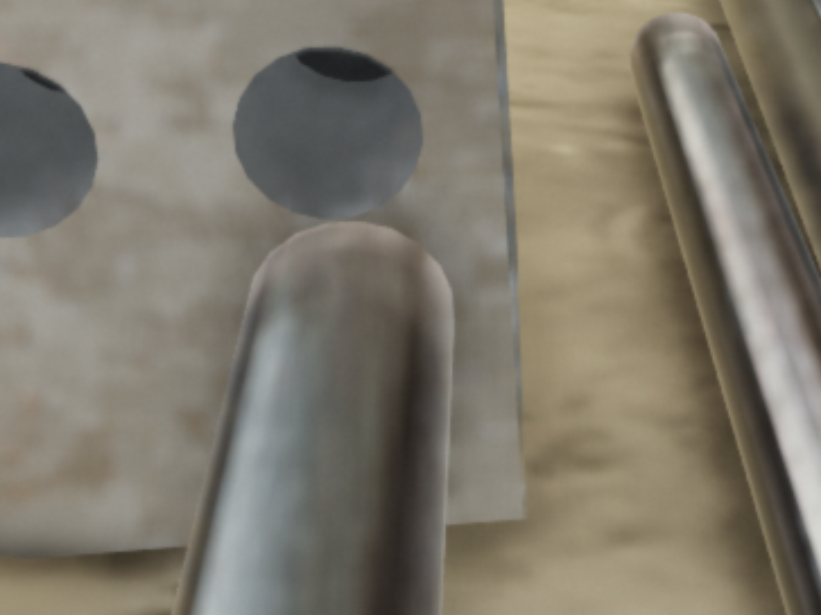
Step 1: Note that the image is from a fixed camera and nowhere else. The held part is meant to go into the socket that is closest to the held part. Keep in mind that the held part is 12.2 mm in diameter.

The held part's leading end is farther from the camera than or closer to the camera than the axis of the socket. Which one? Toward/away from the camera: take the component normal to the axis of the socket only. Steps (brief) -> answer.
Leading end at (352, 304), socket at (328, 134)
Gap along the axis ≈ 23.1 mm
Pushed straight in, it lands at (372, 164)
Its miss has a component of 22.9 px farther from the camera
Scale that way ≈ 12.97 px/mm
Offset = 22.9 / 12.97 = 1.8 mm
Answer: Farther
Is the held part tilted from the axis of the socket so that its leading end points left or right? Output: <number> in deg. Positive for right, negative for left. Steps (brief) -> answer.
Leading end at (352, 304)
20 mm back along its center line: (327, 484)
If it were straight, that would be at (329, 472)
The difference has a component of 0.1 px left
At about 19.56 px/mm, that's 0.1 / 19.56 = 0.0 mm
Its back end leans asin(0.0 / 20) = 0° that way
Answer: 0
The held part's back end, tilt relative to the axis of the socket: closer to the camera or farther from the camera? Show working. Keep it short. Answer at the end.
If it were straight, the held part would be seen about 26° from end-on
It's seen about 28° from end-on
Its back end leans 28 - 26 = 2° farther from the camera, so its leading end points closer to the camera
Answer: Farther
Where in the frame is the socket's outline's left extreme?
(233, 119)
